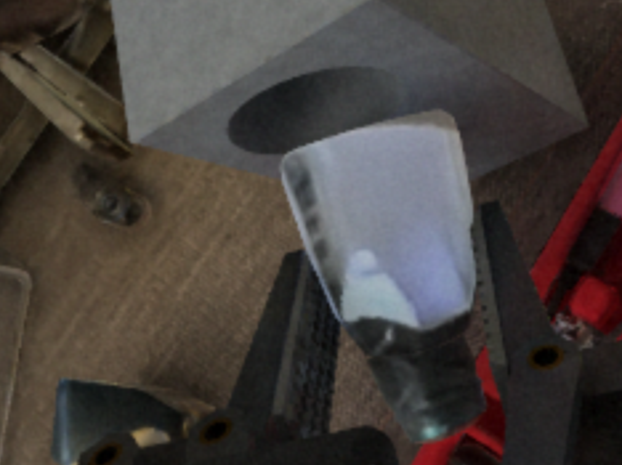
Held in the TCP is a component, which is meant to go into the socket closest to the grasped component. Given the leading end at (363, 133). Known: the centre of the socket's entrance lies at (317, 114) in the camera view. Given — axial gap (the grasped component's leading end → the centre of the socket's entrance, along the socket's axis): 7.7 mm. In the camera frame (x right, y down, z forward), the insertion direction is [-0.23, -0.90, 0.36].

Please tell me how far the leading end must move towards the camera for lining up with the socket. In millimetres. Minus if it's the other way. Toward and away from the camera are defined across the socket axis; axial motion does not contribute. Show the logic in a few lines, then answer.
Leading end at (363, 133), socket at (317, 114)
Gap along the axis ≈ 7.7 mm
Pushed straight in, it lands at (356, 104)
Its miss has a component of 0.6 px closer to the camera
Scale that way ≈ 1.82 px/mm
Offset = 0.6 / 1.82 = 0.3 mm
Answer: -0.3

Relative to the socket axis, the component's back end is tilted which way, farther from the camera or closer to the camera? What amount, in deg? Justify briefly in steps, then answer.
If it were straight, the component would be seen about 66° from end-on
It's seen about 86° from end-on
Its back end leans 86 - 66 = 20° farther from the camera, so its leading end points closer to the camera
Answer: Farther, 20°

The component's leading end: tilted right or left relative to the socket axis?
Left

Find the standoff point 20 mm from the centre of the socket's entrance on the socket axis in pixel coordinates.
(334, 191)

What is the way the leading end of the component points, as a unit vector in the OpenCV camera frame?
[-0.27, -0.96, 0.02]

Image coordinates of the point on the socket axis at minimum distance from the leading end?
(323, 143)
